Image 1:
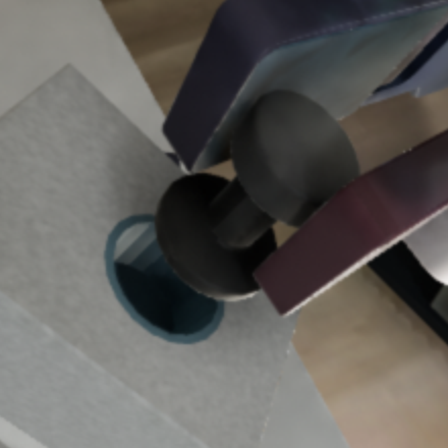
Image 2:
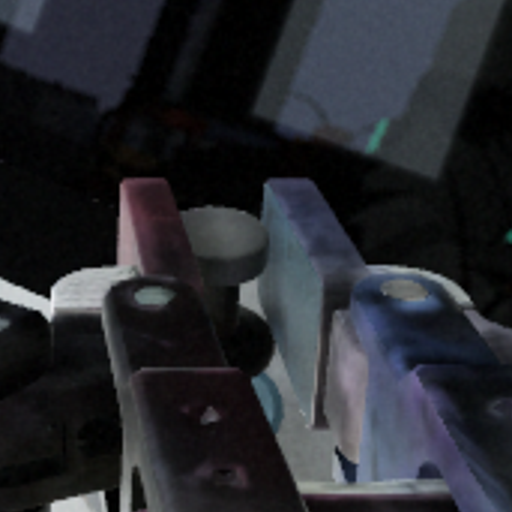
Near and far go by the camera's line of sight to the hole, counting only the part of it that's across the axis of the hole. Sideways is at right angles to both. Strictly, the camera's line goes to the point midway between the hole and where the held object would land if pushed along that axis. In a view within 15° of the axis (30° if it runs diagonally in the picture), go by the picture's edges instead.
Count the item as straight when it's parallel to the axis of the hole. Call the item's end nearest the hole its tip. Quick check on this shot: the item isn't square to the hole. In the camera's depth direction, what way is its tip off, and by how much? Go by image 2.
Toward the camera, 9°
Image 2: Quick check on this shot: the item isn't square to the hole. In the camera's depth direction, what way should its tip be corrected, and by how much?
Away from the camera, 9°
